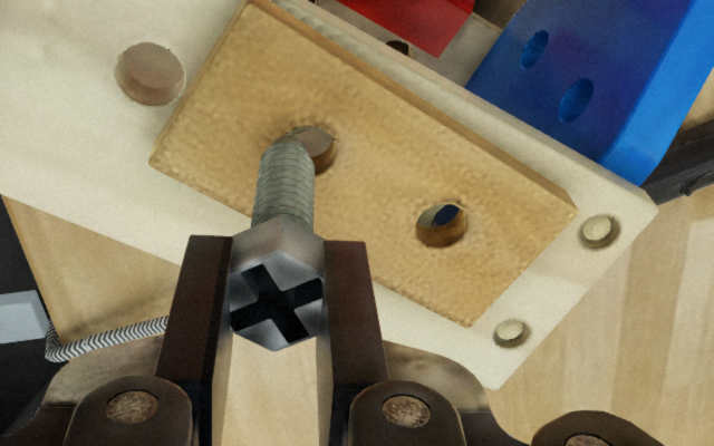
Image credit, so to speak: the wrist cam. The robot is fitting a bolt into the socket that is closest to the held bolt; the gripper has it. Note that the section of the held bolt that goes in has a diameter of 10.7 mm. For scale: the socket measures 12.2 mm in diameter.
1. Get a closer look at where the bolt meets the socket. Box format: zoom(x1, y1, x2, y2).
zoom(210, 50, 420, 260)
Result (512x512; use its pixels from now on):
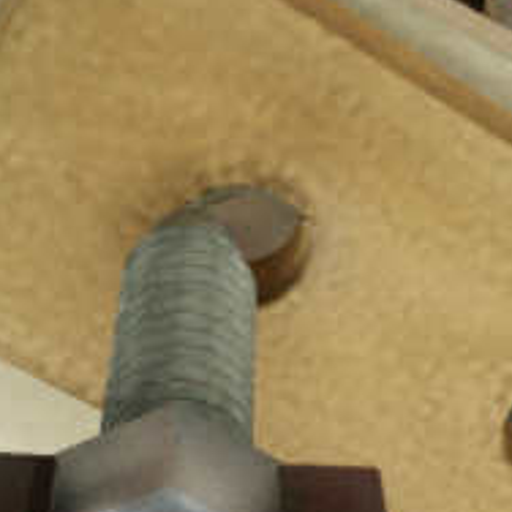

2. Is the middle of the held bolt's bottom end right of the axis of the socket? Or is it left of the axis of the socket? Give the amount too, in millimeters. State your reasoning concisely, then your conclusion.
Leading end at [192, 242], socket at [239, 250]
Gap along the axis ≈ 2.6 mm
Pushed straight in, it lands at [191, 228]
Its miss has a component of 46.6 px left
Scale that way ≈ 11.6 px/mm
Offset = 46.6 / 11.6 = 4.0 mm
Answer: left, 4.0 mm

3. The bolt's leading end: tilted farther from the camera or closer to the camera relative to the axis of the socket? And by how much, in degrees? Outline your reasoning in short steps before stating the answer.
If it were straight, the bolt would be seen about 27° from end-on
It's seen about 27° from end-on
Its tail end leans 27 - 27 = 0°
Answer: 0°

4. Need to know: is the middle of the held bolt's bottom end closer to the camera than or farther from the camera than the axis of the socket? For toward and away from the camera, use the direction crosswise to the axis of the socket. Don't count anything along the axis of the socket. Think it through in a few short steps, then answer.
Leading end at [192, 242], socket at [239, 250]
Gap along the axis ≈ 2.6 mm
Pushed straight in, it lands at [191, 228]
Its miss has a component of 24.0 px closer to the camera
Scale that way ≈ 10.33 px/mm
Offset = 24.0 / 10.33 = 2.3 mm
Answer: closer

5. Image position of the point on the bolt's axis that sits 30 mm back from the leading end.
[176, 435]

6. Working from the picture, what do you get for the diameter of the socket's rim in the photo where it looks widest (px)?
140 px

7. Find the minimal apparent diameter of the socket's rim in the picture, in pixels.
124 px

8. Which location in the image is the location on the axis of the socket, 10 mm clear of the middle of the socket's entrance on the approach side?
[244, 306]

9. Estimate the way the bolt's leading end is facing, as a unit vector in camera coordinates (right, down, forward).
[-0.04, -0.54, 0.84]

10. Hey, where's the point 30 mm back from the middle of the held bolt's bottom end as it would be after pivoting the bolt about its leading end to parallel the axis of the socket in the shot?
[200, 436]

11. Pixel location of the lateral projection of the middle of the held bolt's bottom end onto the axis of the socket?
[241, 264]

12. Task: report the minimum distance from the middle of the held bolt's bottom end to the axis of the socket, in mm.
4.6 mm
